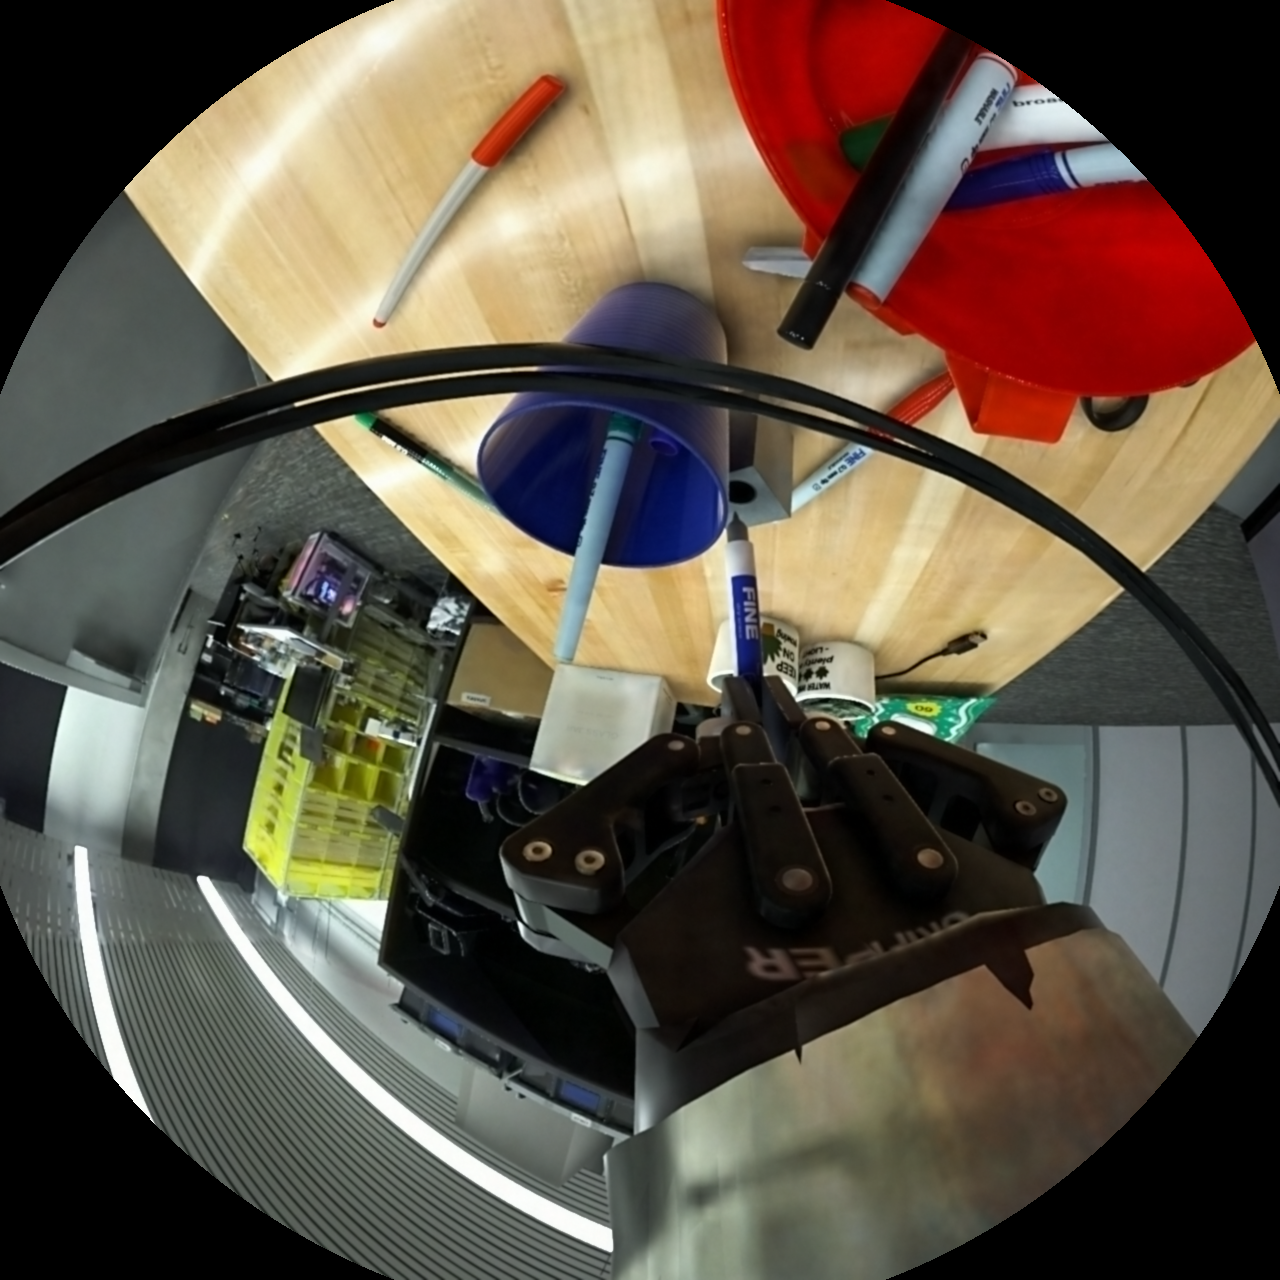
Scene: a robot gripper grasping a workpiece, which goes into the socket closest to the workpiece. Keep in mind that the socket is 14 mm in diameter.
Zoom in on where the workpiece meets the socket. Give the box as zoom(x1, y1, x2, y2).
zoom(600, 430, 790, 620)
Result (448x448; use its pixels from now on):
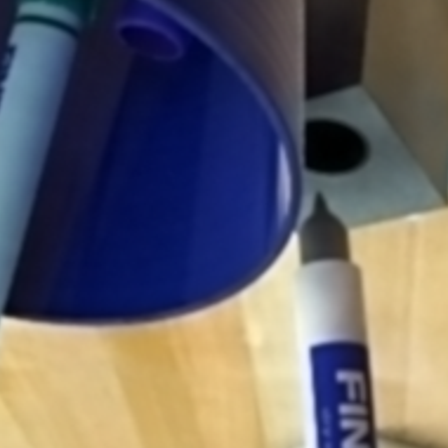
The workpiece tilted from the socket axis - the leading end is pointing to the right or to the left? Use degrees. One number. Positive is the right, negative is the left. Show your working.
Leading end at (318, 192)
30 mm back along its center line: (334, 360)
If it were straight, that would be at (297, 343)
The difference has a component of 39.2 px to the right
At about 6.32 px/mm, that's 39.2 / 6.32 = 6.2 mm
Its rear end leans asin(6.2 / 30) = 12° that way, so its leading end points to the left
=> -12
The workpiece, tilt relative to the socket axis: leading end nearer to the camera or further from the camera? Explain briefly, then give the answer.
If it were straight, the workpiece would be seen about 52° from end-on
It's seen about 63° from end-on
Its rear end leans 63 - 52 = 11° further from the camera, so its leading end points nearer to the camera
=> Nearer
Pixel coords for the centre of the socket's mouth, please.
(326, 147)
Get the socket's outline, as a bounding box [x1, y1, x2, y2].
[286, 120, 365, 172]
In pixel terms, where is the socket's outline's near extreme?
(329, 121)
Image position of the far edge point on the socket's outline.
(323, 172)
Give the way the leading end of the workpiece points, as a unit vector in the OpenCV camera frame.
[-0.02, -0.98, 0.20]
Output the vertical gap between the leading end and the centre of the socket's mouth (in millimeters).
11.2
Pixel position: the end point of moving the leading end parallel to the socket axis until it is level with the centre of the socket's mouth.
(325, 143)
